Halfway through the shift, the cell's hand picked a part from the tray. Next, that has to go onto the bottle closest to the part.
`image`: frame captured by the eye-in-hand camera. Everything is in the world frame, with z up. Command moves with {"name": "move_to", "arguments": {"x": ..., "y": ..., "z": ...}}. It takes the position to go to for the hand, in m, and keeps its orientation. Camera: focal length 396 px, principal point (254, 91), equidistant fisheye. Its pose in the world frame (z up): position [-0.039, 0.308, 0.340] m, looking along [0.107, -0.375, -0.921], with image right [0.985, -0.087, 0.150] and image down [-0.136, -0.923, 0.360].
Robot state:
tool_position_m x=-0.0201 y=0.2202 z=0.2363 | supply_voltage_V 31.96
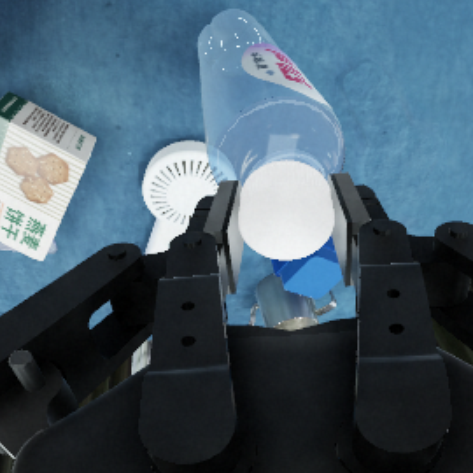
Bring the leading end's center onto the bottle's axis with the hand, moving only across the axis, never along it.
{"name": "move_to", "arguments": {"x": -0.0168, "y": 0.2159, "z": 0.2363}}
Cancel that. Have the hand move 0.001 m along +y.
{"name": "move_to", "arguments": {"x": -0.0201, "y": 0.2212, "z": 0.2363}}
